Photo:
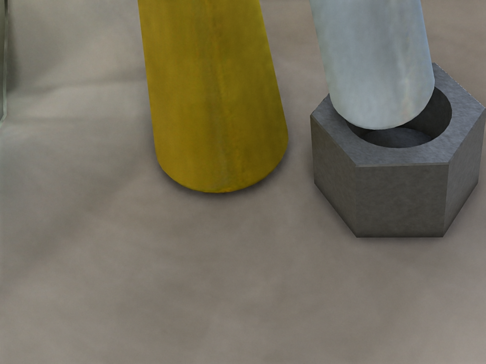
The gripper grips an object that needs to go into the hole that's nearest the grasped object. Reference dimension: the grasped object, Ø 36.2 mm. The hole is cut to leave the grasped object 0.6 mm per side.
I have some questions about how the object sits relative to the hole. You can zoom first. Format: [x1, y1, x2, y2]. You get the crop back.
[256, 0, 486, 230]
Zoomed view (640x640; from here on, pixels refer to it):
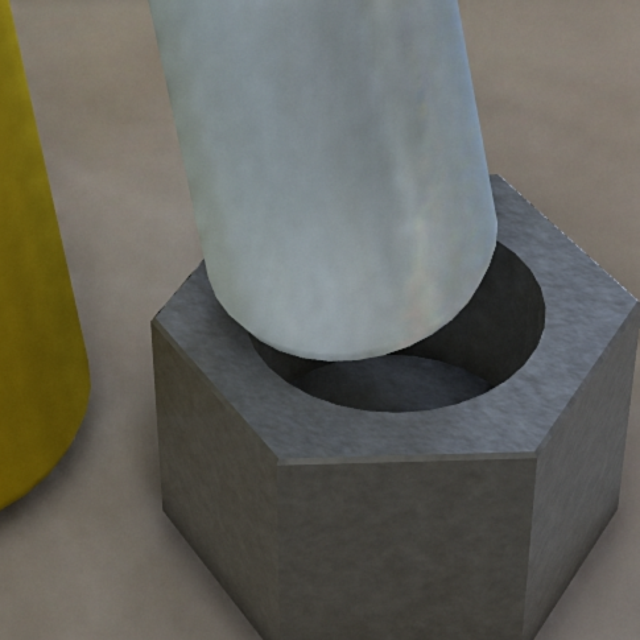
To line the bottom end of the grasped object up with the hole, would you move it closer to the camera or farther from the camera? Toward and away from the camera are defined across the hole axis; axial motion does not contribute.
closer
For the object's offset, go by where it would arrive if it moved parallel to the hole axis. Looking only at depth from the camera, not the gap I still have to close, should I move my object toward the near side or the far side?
Toward the near side.
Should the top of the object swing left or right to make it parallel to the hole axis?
right
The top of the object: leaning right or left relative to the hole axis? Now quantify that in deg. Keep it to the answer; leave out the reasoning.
8° left
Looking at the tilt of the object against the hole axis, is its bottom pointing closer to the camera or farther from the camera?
farther
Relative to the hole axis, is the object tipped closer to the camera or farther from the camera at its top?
closer
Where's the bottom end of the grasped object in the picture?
(353, 260)
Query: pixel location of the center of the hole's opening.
(393, 309)
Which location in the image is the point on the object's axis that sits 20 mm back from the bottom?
(331, 147)
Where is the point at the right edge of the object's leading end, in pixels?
(493, 247)
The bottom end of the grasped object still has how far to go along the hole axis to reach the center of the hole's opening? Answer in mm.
5 mm
